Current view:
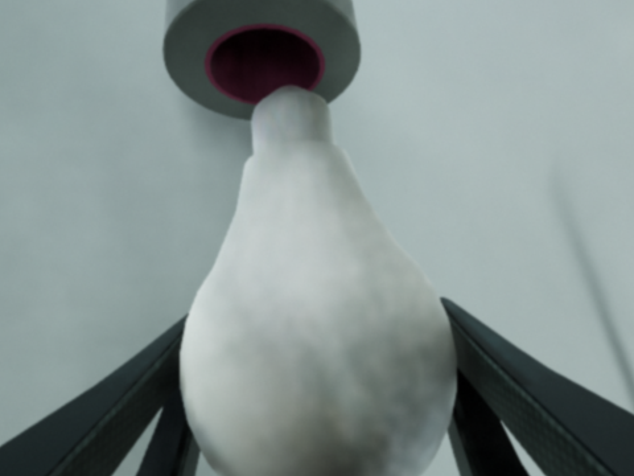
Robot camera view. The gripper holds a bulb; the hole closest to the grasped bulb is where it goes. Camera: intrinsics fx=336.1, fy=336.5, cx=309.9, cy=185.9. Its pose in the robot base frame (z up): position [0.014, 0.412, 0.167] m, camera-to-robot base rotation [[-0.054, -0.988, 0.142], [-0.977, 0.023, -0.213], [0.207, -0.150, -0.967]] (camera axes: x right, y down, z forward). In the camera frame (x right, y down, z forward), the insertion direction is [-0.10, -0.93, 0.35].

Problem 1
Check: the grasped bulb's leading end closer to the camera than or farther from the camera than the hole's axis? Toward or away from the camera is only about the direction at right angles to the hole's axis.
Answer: Farther
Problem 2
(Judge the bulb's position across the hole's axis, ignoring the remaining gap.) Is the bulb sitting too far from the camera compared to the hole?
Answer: Yes
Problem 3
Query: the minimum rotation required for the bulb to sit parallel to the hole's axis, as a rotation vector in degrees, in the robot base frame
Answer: [0, 0, -1]
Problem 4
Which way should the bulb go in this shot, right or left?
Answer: It should go left.
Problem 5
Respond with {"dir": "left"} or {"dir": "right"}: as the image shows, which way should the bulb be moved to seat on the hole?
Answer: {"dir": "left"}
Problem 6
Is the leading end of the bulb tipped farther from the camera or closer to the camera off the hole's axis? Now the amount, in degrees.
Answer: 0 deg
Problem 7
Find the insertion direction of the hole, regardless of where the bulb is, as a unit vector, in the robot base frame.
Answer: [0.98, 0.00, -0.21]
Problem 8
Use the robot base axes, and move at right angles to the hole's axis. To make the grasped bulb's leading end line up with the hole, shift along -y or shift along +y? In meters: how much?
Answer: +y, 0.007 m
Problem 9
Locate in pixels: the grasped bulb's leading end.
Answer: [289, 94]
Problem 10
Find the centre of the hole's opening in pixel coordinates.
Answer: [266, 71]
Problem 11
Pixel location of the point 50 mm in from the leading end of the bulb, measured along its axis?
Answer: [305, 243]
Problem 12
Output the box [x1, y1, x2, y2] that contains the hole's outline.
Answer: [209, 28, 320, 102]
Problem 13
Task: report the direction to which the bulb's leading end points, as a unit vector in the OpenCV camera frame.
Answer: [-0.12, -0.93, 0.34]
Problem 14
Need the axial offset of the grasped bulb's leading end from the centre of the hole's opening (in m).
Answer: 0.007 m
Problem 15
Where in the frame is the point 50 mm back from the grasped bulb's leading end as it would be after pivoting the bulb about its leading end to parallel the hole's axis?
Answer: [302, 243]
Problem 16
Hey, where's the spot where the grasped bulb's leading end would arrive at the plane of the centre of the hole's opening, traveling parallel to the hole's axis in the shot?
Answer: [287, 77]
